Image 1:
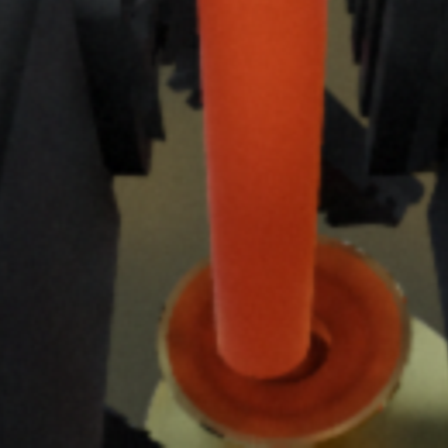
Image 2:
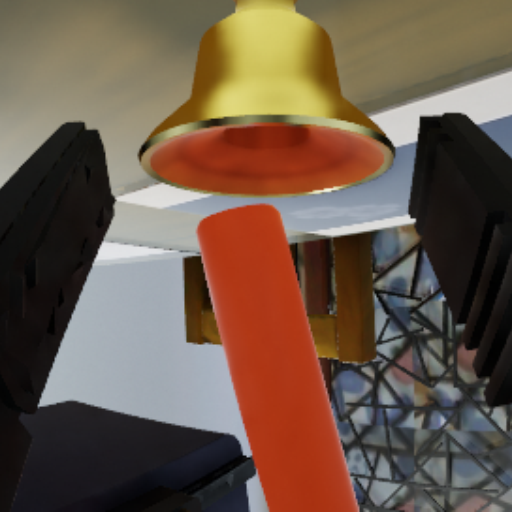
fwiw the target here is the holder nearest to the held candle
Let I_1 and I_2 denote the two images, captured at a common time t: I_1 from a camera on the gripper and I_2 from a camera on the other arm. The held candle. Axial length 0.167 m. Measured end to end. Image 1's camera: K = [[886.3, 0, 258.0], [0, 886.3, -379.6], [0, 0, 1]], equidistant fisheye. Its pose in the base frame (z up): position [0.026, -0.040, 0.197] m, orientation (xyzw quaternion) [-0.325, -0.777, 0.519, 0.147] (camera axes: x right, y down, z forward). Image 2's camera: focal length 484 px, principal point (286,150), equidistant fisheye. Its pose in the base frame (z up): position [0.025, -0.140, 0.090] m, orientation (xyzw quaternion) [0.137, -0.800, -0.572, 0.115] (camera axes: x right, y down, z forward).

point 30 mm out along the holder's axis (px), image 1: (258,253)
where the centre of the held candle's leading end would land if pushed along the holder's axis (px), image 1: (268,358)
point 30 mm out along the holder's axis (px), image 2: (272,392)
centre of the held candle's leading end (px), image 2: (236,216)
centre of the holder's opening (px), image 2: (267,169)
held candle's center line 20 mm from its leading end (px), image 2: (272,362)
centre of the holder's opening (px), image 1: (282,334)
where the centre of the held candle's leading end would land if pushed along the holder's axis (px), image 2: (236,170)
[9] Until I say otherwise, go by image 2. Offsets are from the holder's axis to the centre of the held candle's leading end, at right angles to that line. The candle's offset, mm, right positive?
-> -4 mm
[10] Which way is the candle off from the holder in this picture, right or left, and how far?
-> Left, 4 mm
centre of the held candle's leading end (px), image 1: (263,345)
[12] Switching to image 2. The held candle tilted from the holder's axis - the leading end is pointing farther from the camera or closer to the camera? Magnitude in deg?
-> 1 degree farther
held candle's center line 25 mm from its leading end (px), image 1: (263,241)
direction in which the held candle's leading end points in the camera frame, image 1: [0.00, 0.97, 0.23]
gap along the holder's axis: 6 mm
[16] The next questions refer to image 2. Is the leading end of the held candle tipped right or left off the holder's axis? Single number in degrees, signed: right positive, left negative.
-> -13
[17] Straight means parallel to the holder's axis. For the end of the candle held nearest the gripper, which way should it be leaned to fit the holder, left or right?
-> left
